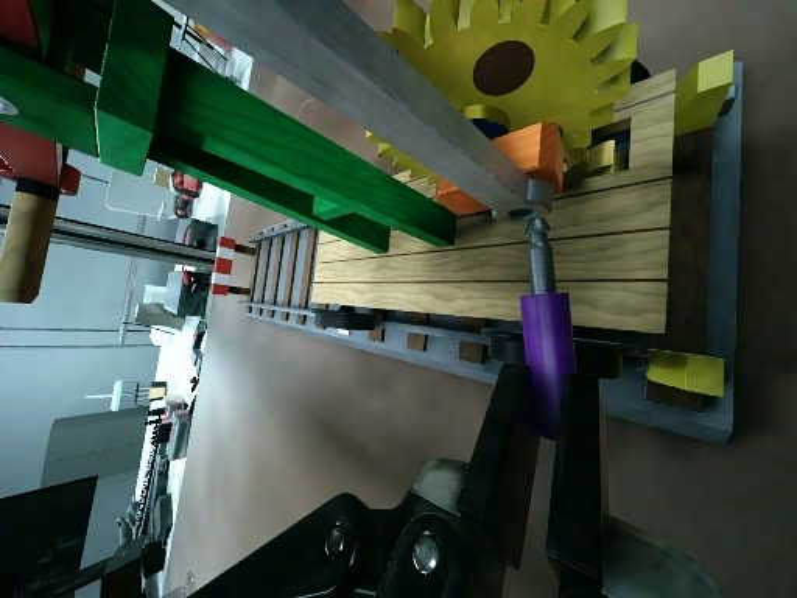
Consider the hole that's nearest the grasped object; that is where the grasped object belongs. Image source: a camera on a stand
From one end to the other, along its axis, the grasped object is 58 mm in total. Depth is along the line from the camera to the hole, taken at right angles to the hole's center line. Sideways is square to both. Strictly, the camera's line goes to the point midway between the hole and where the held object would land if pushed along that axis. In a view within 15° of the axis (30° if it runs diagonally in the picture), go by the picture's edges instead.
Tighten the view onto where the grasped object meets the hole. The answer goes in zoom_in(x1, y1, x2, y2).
zoom_in(430, 160, 600, 330)
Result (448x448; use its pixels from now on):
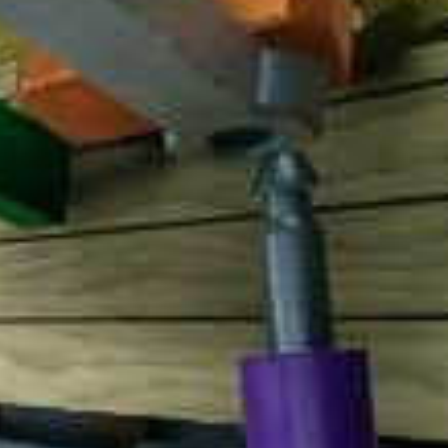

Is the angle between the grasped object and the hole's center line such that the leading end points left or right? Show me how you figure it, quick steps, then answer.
Leading end at (282, 157)
20 mm back along its center line: (301, 353)
If it were straight, that would be at (268, 353)
The difference has a component of 34.1 px right
At about 11.27 px/mm, that's 34.1 / 11.27 = 3.0 mm
Its rear end leans asin(3.0 / 20) = 9° that way, so its leading end points left
Answer: left

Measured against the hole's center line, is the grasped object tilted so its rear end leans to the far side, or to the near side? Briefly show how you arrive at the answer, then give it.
If it were straight, the grasped object would be seen about 69° from end-on
It's seen about 79° from end-on
Its rear end leans 79 - 69 = 10° to the far side, so its leading end points to the near side
Answer: far side

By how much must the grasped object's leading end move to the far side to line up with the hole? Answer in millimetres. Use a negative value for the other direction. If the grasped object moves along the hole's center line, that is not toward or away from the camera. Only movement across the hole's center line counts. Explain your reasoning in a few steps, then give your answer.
Leading end at (282, 157), hole at (240, 143)
Gap along the axis ≈ 2.1 mm
Pushed straight in, it lands at (283, 137)
Its miss has a component of 3.6 px to the near side
Scale that way ≈ 3.78 px/mm
Offset = 3.6 / 3.78 = 1.0 mm
Answer: 1.0

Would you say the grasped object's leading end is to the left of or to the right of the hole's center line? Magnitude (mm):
4.0 mm right

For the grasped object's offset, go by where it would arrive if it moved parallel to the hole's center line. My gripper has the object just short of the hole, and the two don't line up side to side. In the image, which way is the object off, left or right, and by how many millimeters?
Right, 4.0 mm

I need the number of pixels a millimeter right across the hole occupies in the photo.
10.5

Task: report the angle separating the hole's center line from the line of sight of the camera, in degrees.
68

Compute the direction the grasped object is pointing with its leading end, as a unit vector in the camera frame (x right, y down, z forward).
[-0.11, -0.99, -0.03]
